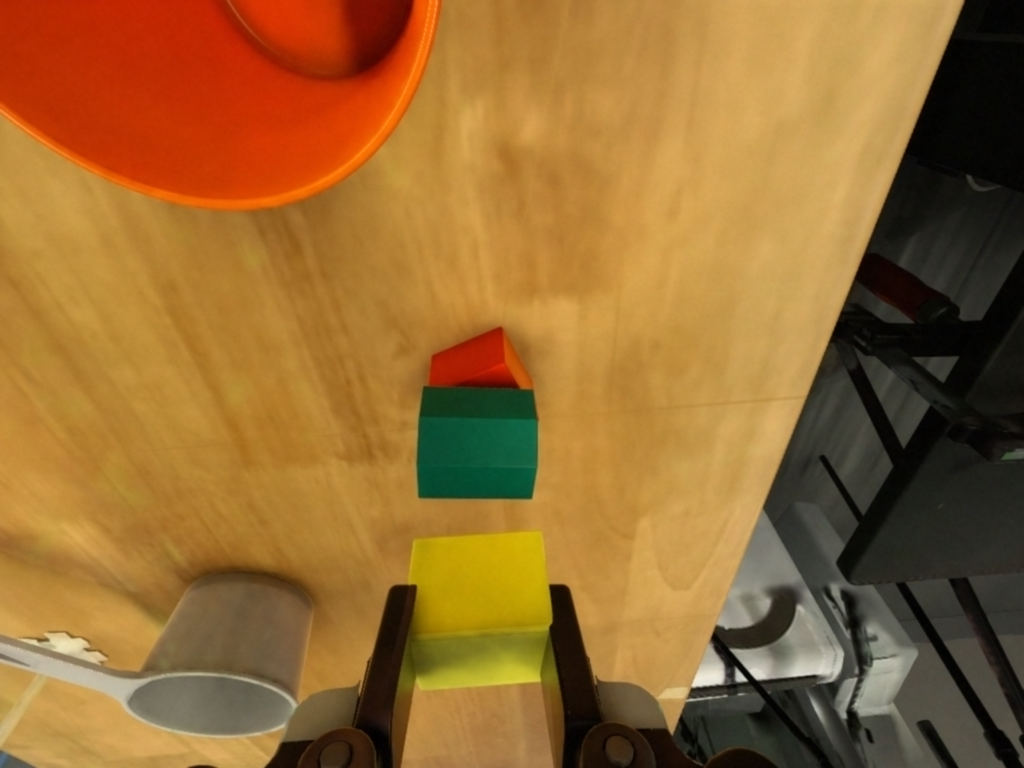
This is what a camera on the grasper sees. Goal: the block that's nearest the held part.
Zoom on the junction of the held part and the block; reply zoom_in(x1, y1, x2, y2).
zoom_in(290, 410, 580, 700)
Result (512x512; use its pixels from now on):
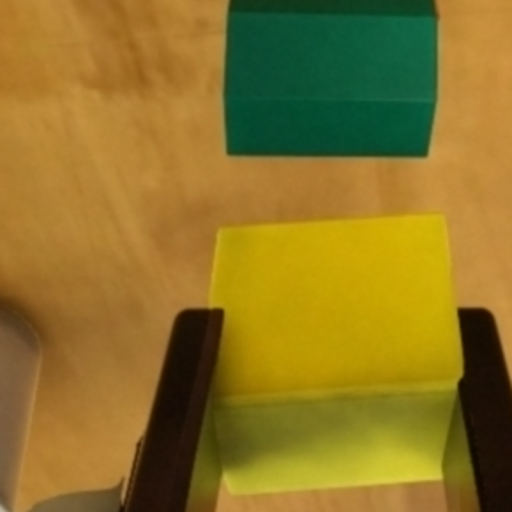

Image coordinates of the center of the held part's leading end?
(339, 266)

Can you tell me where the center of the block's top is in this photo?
(329, 129)

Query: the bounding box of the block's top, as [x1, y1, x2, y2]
[221, 94, 438, 161]

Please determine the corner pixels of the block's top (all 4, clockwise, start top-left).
(221, 94), (438, 99), (427, 161), (224, 158)

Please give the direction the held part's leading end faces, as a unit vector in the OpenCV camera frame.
[-0.05, -0.61, 0.79]

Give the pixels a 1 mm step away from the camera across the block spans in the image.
3.7

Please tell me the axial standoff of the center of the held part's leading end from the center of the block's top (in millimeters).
25.2 mm

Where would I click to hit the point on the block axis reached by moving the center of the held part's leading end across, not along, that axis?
(329, 251)

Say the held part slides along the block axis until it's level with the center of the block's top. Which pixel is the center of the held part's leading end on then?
(337, 145)

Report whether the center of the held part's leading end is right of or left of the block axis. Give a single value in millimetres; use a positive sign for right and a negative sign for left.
1.5

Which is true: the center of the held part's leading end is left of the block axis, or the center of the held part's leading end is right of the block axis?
right

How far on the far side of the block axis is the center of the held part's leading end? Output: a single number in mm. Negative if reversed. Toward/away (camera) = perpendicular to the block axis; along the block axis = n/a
4.4

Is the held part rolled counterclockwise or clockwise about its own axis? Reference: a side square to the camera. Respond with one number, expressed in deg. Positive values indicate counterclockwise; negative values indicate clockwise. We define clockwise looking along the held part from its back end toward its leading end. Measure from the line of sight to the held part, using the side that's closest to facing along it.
4

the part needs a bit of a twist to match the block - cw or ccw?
cw

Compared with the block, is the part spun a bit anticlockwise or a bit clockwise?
anticlockwise

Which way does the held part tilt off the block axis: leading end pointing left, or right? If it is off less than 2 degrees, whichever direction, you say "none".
none

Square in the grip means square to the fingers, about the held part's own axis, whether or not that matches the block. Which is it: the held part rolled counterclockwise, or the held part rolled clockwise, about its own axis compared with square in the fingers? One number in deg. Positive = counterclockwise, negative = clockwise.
6
